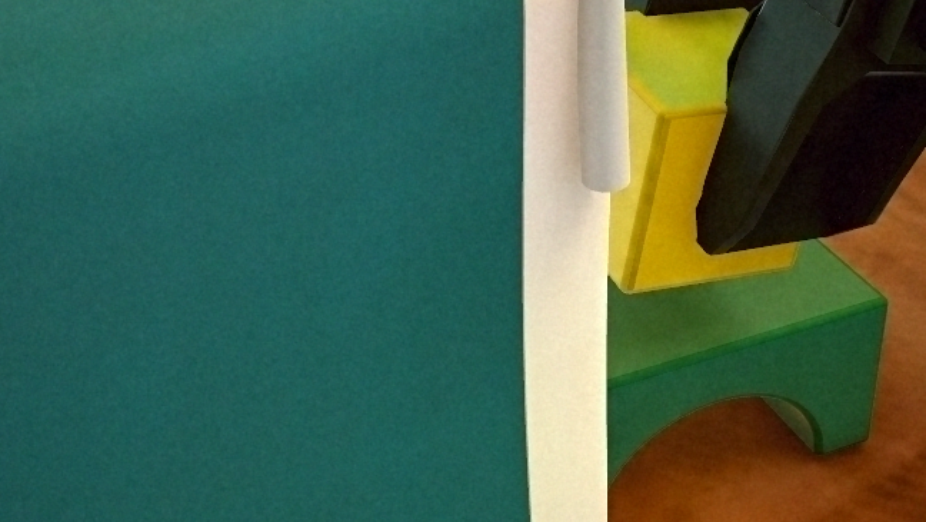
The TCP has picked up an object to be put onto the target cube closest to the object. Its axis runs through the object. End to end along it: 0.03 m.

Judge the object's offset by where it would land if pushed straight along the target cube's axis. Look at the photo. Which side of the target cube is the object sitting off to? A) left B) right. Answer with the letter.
A
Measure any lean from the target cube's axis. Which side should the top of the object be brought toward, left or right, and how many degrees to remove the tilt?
Left, 9°
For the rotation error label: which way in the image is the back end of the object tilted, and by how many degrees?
Right, 9°
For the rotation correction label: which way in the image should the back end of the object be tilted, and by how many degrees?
Left, 9°
